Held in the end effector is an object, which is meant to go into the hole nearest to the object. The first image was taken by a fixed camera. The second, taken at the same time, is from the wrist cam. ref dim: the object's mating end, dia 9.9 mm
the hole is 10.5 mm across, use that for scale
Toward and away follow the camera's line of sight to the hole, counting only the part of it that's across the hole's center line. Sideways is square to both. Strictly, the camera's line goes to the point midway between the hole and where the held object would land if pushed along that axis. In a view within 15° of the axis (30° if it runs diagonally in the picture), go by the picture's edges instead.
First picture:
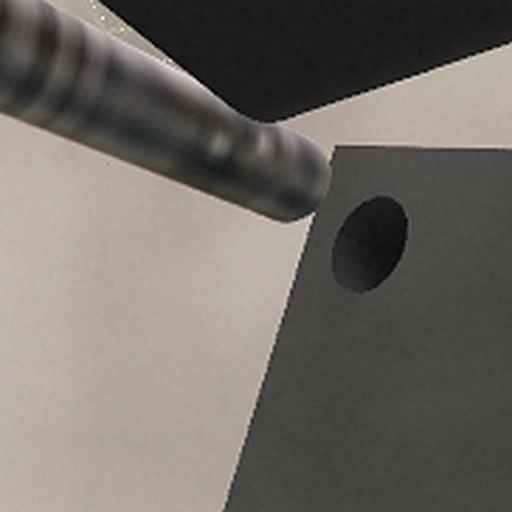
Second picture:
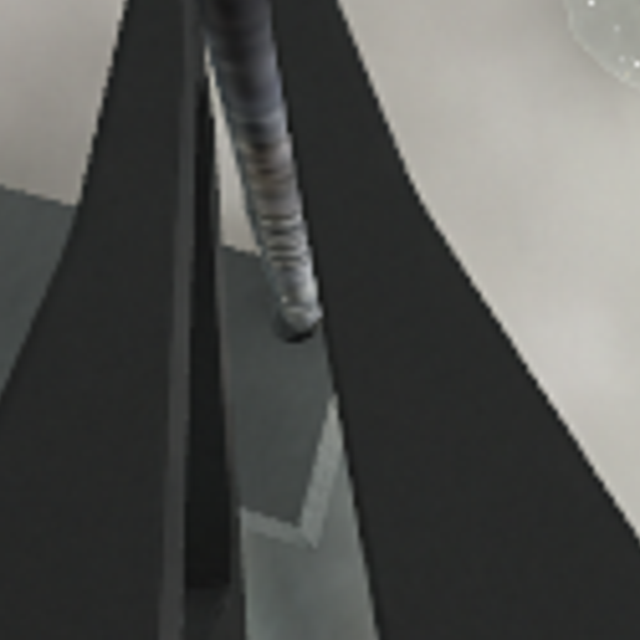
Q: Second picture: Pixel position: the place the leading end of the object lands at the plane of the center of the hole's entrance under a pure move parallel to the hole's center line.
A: [306, 322]

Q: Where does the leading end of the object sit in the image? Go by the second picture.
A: [302, 305]

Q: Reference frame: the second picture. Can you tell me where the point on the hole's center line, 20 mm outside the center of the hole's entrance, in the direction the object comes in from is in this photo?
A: [285, 284]

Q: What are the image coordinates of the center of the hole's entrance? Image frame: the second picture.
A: [294, 315]

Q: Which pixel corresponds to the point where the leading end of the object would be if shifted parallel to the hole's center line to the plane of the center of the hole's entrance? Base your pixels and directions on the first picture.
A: [379, 221]

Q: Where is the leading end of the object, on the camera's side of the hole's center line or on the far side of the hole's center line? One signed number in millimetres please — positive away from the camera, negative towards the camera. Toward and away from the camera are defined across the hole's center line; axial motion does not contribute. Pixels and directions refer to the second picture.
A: -1.8

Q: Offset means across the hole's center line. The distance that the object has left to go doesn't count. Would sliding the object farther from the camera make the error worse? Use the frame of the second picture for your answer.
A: No

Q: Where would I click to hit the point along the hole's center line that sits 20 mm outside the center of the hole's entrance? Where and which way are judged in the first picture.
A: [236, 184]

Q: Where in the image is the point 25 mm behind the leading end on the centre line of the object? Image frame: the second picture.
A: [291, 255]

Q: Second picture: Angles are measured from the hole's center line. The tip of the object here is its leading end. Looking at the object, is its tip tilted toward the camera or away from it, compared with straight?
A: toward

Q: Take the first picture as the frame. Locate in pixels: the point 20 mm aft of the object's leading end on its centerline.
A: [155, 118]

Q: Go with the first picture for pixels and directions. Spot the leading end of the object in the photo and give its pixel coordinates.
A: [306, 186]

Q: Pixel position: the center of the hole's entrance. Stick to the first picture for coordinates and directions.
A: [368, 245]

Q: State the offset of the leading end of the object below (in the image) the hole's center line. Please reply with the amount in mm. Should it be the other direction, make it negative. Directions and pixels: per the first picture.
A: -2.7

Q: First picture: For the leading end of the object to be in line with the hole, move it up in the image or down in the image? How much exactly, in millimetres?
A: 2.7 mm down
